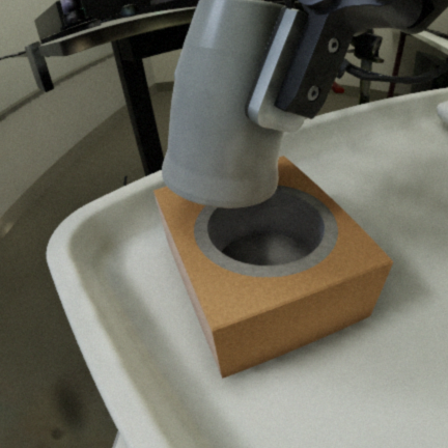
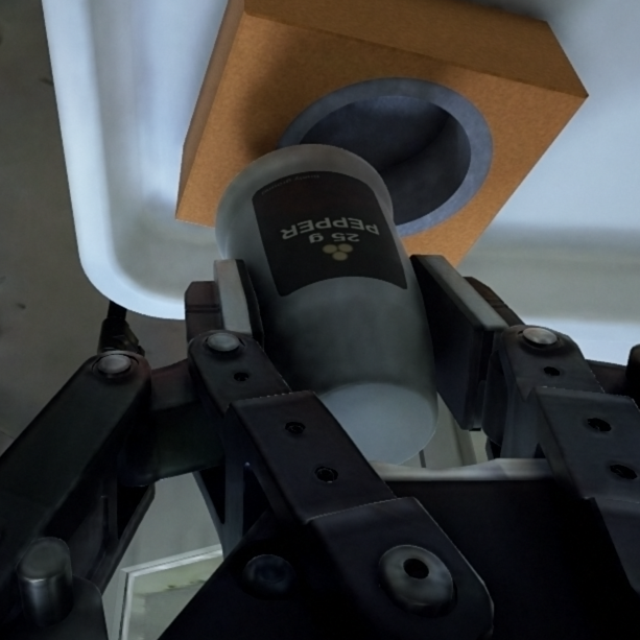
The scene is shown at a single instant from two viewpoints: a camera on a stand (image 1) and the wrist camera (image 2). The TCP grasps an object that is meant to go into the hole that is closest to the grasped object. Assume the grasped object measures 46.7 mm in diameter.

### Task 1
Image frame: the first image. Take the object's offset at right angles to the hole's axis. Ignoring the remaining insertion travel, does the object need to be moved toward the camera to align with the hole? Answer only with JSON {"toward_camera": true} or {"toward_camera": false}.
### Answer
{"toward_camera": true}
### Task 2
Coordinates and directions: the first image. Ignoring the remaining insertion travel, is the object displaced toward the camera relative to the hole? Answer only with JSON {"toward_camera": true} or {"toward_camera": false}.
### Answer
{"toward_camera": false}
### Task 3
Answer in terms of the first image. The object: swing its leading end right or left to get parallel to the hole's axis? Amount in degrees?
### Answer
right, 12°
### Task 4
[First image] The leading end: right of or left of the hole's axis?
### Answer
left
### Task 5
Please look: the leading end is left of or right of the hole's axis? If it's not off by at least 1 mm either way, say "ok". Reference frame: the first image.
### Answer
left
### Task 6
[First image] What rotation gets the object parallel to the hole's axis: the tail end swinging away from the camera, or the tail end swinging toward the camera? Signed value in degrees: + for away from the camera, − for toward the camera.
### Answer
-1
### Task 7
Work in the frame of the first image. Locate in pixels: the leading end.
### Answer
[219, 176]
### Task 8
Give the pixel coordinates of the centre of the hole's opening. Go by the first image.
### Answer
[266, 223]
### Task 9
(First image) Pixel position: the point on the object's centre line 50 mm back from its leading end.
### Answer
[236, 54]
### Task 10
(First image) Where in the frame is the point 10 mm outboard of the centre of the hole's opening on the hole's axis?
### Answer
[266, 203]
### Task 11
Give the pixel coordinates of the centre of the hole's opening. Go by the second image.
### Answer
[379, 167]
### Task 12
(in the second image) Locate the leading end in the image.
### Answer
[301, 219]
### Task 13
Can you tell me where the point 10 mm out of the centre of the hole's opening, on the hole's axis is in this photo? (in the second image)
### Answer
[383, 192]
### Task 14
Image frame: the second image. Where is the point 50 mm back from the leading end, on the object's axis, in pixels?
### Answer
[340, 353]
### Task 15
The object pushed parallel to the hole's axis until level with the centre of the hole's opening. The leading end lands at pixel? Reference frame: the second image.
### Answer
[298, 182]
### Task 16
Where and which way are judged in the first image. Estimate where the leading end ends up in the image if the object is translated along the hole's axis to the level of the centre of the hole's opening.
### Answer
[223, 205]
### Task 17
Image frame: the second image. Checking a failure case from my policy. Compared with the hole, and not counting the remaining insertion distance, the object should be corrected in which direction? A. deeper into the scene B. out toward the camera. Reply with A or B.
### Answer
B
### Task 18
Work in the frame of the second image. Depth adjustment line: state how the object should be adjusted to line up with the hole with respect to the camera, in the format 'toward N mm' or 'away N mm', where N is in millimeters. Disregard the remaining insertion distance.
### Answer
toward 1.5 mm
